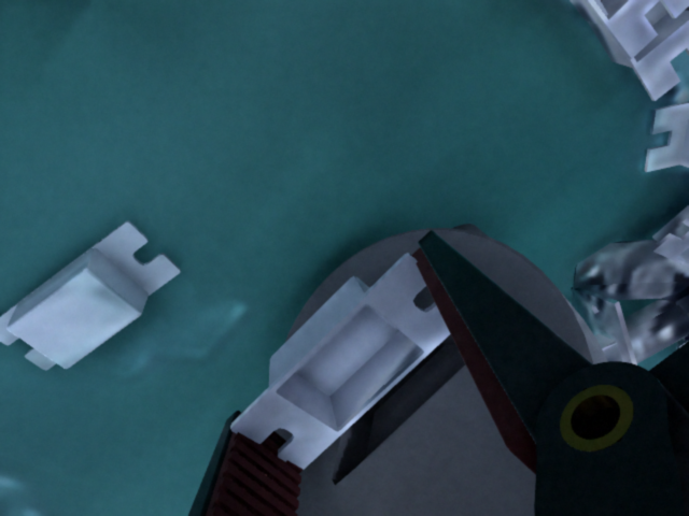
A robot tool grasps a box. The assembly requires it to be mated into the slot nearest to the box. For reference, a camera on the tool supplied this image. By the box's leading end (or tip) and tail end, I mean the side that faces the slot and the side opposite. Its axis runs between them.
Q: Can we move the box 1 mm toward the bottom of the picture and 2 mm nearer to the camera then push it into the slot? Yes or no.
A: No. Swing the box's tail end 15° toward the bottom of the picture and 21° nearer to the camera, pivoting on its leading end. Then make that move, and push it straight in.
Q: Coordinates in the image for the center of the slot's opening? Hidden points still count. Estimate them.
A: (398, 390)
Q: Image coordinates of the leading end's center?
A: (378, 379)
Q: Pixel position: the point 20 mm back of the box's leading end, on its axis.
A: (325, 338)
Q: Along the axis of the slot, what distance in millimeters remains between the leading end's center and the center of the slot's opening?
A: 8 mm
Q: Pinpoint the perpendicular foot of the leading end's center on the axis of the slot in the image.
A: (381, 384)
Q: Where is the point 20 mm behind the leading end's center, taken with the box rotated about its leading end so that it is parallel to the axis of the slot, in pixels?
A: (333, 363)
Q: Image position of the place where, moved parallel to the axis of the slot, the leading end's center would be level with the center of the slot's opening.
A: (394, 385)
